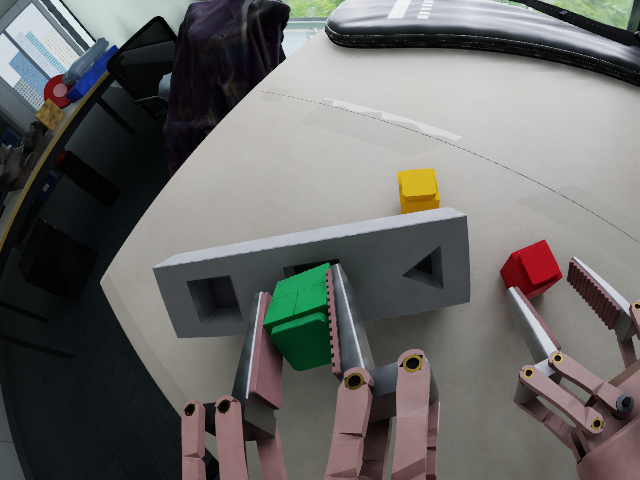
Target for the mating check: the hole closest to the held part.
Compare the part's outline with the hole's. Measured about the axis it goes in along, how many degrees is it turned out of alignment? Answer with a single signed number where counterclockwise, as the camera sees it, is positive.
+14 degrees

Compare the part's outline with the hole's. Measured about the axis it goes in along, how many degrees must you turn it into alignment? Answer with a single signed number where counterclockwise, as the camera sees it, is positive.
-14 degrees

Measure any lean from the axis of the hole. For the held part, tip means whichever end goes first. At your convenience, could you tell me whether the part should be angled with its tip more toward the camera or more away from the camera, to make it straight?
Away

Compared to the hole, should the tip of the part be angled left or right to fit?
Right.

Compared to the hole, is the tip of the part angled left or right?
Left.

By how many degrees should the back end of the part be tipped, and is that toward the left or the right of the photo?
4°, toward the left.
